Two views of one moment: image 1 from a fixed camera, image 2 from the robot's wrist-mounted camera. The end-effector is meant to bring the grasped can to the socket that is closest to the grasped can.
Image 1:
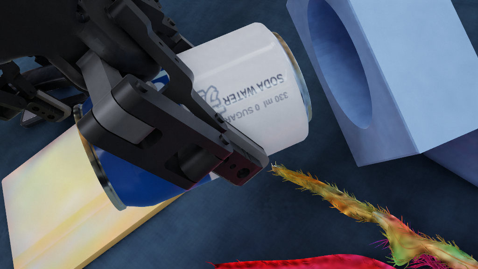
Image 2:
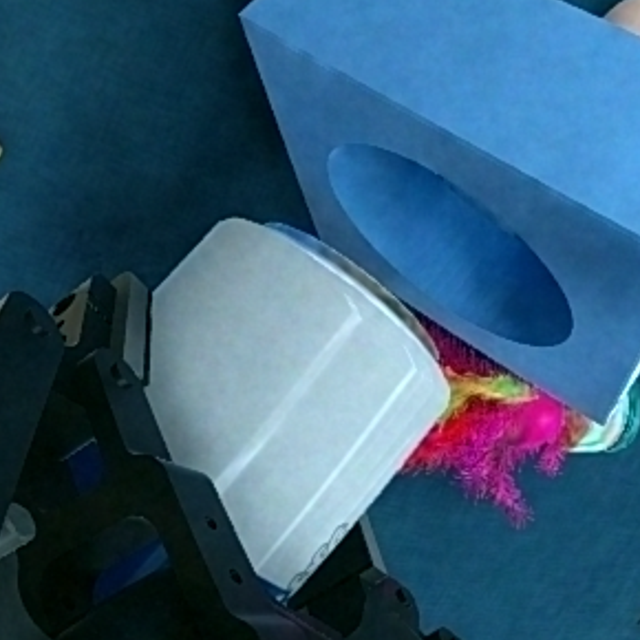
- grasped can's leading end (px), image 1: (291, 76)
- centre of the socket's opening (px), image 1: (337, 63)
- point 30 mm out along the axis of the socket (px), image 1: (283, 86)
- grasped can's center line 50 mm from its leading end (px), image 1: (203, 113)
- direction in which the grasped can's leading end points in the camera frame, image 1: [0.91, -0.39, 0.10]
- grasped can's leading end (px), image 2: (349, 294)
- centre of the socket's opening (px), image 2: (443, 252)
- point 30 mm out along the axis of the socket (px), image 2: (363, 348)
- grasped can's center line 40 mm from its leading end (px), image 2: (234, 428)
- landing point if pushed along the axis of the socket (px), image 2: (410, 224)
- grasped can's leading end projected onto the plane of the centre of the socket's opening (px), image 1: (330, 60)
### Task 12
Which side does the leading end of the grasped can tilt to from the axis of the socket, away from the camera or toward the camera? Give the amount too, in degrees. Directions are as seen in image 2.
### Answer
0.0°
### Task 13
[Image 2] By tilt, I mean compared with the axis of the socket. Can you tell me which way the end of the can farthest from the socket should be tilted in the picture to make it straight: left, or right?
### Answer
Left
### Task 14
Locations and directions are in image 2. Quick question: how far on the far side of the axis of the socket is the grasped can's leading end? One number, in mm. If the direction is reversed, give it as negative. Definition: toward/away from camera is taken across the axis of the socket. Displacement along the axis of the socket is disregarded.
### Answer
-1
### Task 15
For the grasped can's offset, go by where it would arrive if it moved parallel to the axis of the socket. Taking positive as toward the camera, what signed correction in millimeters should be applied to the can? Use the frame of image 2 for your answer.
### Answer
-1 mm
